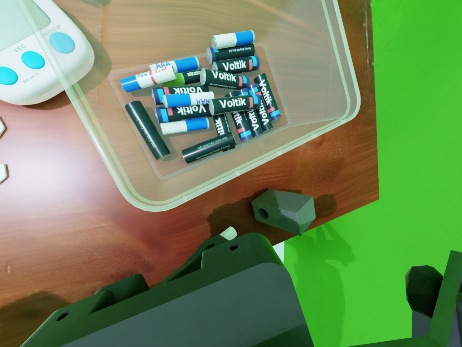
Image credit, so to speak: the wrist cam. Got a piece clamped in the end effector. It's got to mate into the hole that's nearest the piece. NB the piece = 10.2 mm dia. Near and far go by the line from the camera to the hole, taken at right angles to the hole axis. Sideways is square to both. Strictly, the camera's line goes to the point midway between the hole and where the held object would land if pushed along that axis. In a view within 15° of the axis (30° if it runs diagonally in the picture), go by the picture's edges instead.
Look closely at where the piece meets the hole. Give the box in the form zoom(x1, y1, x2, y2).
zoom(180, 170, 280, 270)
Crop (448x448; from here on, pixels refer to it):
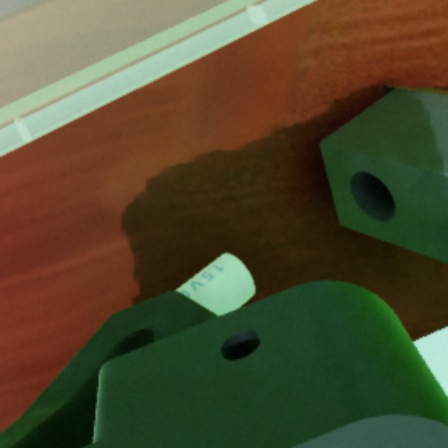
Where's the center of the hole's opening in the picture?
(372, 196)
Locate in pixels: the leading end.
(239, 273)
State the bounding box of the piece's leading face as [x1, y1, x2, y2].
[222, 251, 256, 295]
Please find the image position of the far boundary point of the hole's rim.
(359, 206)
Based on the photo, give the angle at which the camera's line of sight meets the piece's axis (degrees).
64°
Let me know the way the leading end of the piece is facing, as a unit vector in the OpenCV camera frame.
[0.73, -0.37, 0.58]
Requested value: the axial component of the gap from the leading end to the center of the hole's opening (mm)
35.3 mm
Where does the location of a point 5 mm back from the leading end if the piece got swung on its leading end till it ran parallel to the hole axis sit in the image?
(221, 287)
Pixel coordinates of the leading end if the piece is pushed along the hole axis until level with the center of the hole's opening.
(346, 188)
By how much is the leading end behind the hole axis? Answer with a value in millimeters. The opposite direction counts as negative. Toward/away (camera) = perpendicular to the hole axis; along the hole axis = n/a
5.7
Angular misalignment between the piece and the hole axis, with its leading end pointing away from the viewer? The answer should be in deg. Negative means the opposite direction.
0
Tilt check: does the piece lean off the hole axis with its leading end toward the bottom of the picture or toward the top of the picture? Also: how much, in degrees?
0°
